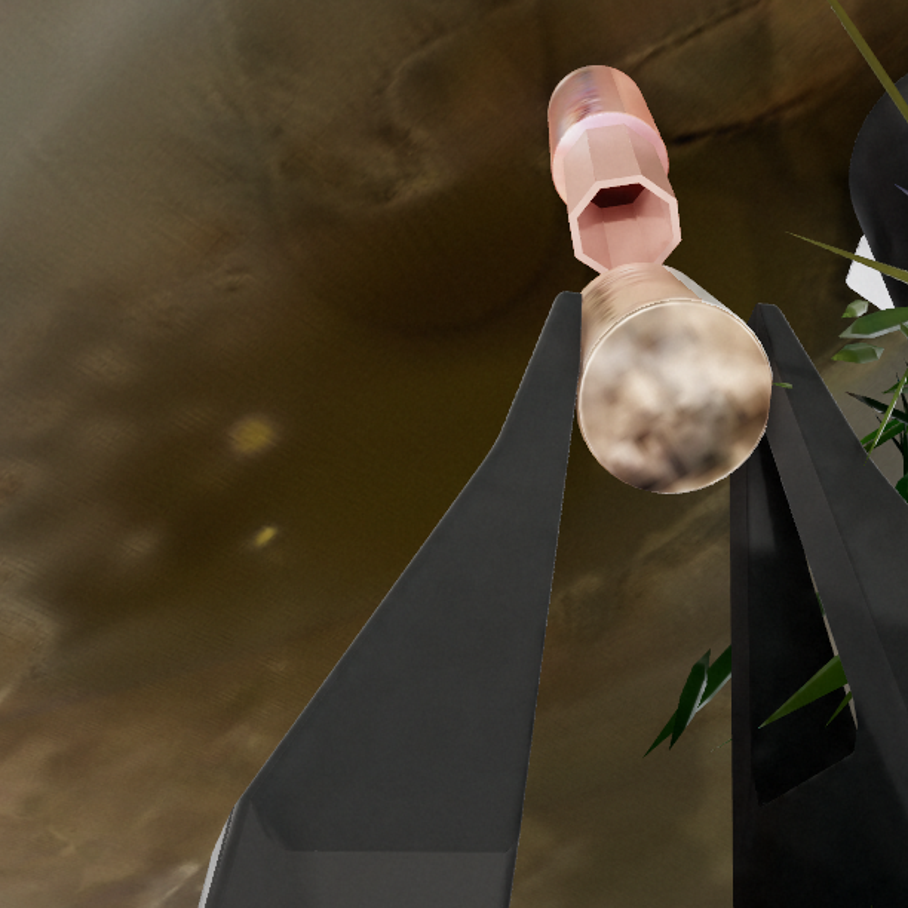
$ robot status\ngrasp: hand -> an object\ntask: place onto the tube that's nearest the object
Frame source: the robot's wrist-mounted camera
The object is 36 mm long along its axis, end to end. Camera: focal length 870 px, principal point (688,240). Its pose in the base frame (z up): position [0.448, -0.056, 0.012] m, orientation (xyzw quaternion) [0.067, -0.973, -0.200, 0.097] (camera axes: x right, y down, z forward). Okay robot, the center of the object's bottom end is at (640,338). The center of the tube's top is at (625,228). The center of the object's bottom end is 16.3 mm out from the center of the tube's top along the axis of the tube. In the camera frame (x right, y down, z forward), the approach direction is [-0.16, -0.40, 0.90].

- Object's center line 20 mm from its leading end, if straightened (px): (656,406)
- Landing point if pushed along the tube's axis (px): (631,293)
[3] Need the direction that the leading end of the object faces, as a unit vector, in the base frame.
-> [-0.02, 0.30, -0.95]
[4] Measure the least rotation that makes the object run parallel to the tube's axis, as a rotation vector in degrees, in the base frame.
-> [-18, -1, 0]
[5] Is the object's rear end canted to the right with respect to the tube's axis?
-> Yes
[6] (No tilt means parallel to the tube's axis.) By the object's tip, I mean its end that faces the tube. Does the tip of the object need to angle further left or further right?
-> Further right
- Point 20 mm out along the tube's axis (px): (637,277)
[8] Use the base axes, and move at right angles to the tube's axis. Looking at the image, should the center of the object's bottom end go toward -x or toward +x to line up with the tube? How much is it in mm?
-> 3 mm +x
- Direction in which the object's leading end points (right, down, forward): [-0.19, -0.11, 0.98]
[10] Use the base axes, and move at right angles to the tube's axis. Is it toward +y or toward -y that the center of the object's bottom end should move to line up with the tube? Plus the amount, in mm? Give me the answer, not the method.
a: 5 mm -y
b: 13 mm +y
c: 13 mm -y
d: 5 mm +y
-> c
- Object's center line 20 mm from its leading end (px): (659,367)
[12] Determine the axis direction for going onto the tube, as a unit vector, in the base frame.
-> [0.00, 0.00, -1.00]
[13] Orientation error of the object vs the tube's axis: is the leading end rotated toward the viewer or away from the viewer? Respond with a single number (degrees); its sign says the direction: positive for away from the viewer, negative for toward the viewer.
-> 17
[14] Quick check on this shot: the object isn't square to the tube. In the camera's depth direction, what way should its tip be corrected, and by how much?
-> Toward the camera, 17°
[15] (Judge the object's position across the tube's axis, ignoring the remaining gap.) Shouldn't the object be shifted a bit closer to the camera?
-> Yes
